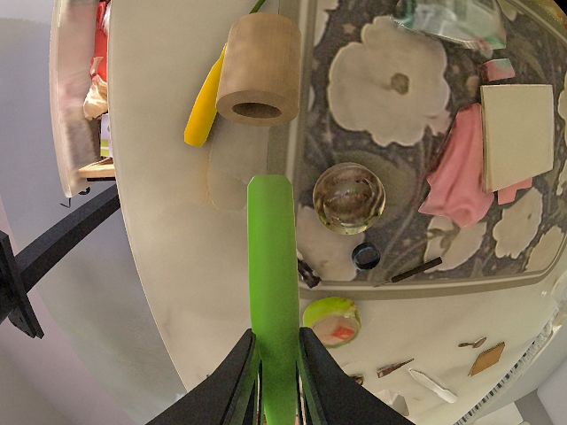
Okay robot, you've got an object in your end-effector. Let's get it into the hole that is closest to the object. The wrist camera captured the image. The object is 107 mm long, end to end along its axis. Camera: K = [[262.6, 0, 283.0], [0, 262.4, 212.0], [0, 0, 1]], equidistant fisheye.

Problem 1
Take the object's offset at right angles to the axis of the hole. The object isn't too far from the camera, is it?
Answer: Yes, it is.
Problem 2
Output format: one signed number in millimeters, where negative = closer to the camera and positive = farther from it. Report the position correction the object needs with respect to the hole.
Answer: -2.5
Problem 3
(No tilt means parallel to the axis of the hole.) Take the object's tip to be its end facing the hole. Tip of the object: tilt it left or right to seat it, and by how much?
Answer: Right by 5.6°
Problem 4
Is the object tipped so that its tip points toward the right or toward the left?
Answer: Its tip points toward the left.
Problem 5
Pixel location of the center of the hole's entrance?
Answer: [256, 110]
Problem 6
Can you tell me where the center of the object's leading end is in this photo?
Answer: [269, 177]
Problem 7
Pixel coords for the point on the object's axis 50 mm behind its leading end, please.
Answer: [275, 317]
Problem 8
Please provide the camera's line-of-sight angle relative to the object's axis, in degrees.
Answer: 77.9°
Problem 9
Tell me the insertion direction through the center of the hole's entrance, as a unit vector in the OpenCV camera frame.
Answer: [0.06, -1.00, 0.08]
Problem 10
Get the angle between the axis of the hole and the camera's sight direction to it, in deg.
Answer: 63.8°
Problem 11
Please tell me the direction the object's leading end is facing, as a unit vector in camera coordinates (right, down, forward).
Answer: [-0.04, -1.00, 0.07]
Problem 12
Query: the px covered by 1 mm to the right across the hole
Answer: 2.7
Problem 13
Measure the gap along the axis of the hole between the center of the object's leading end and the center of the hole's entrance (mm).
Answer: 24.1 mm
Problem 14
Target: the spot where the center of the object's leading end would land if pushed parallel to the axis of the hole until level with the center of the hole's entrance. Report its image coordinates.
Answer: [274, 115]
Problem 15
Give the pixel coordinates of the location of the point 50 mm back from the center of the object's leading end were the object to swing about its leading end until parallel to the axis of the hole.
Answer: [261, 317]
